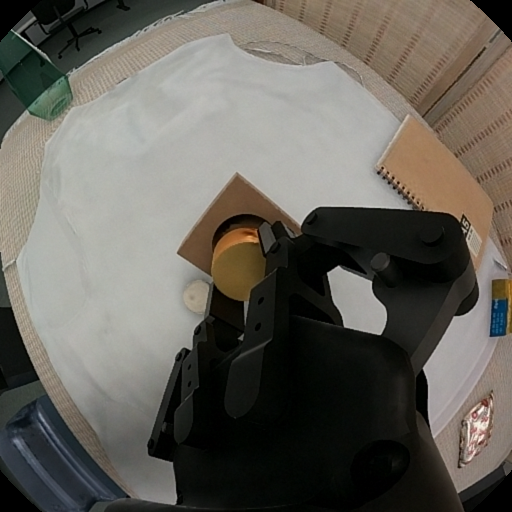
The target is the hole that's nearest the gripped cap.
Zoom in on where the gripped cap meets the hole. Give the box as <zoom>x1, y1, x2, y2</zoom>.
<zoom>200, 190, 340, 330</zoom>
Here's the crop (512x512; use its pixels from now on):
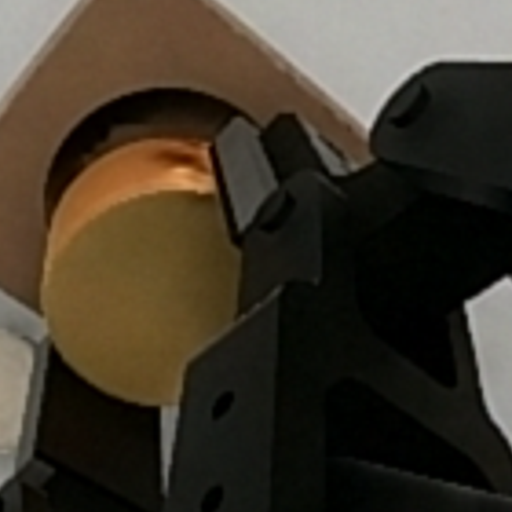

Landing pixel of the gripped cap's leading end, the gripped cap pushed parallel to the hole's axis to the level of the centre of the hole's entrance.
(167, 245)

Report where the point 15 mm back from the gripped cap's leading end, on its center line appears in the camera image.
(172, 294)

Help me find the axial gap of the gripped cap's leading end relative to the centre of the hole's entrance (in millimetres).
2.1 mm

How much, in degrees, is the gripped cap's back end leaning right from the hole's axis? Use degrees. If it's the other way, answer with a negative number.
0

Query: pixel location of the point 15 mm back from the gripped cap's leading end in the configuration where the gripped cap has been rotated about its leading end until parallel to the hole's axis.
(173, 294)

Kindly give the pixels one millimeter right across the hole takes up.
5.9

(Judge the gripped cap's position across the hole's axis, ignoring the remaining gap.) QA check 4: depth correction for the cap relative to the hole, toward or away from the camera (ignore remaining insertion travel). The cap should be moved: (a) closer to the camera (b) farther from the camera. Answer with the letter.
a

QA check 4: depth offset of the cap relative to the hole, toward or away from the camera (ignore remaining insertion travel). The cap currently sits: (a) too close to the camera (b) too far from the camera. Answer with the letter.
b

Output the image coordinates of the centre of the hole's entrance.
(166, 206)

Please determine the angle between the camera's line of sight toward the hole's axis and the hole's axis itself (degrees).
24 degrees

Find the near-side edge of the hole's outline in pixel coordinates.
(153, 88)

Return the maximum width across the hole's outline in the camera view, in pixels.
244 px

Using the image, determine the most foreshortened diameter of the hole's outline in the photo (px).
223 px

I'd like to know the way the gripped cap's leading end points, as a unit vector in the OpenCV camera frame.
[-0.09, -0.44, 0.89]

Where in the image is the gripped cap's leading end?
(168, 250)
